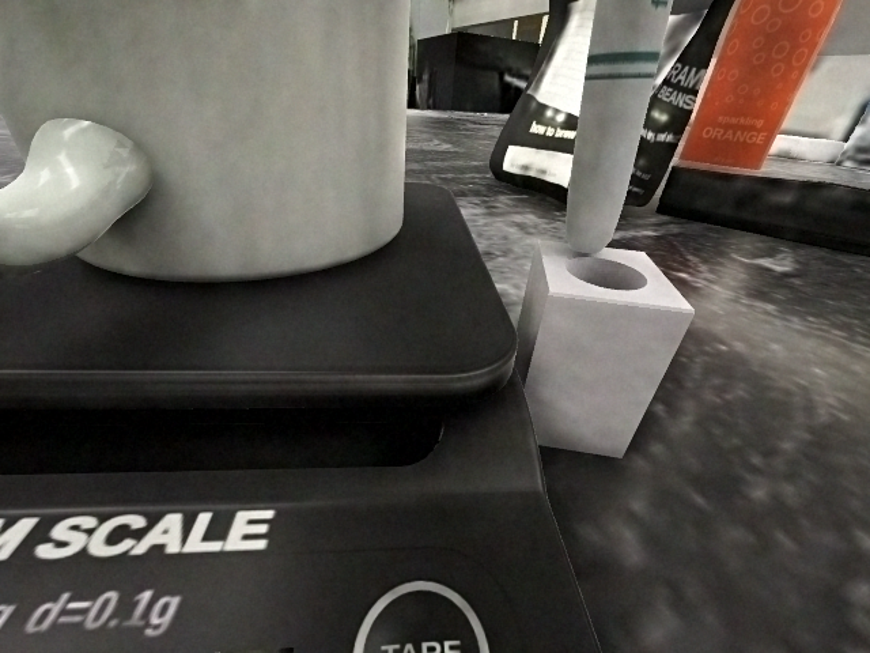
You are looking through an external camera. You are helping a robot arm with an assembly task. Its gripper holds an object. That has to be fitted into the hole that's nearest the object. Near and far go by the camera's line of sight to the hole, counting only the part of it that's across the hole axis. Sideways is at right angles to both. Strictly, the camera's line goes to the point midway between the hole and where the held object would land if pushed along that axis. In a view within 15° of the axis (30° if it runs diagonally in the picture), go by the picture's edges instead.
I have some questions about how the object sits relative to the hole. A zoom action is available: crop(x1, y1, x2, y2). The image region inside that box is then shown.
crop(460, 20, 760, 320)
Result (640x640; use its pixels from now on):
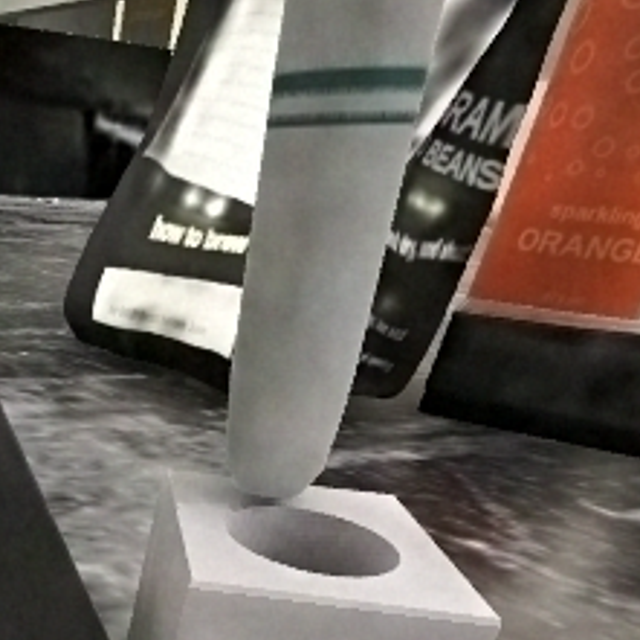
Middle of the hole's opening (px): [310, 538]
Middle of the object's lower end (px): [268, 492]
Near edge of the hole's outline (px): [303, 570]
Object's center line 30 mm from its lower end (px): [339, 122]
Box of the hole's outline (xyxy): [225, 506, 400, 577]
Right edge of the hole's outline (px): [400, 559]
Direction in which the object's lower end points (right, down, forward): [0.02, 0.85, 0.52]
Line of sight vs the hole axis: 69 deg
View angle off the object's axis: 71 deg
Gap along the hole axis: 1.0 mm
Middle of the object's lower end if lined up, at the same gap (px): [314, 528]
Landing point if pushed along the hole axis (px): [265, 502]
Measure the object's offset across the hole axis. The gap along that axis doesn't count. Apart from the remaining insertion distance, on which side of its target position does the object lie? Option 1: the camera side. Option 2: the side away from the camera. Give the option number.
2
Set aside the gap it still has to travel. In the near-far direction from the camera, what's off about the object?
It's too far from the camera.
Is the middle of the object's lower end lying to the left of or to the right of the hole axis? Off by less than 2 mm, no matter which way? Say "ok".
Left
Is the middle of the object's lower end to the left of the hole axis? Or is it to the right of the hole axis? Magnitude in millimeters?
Left, 4.8 mm
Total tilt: 5 deg
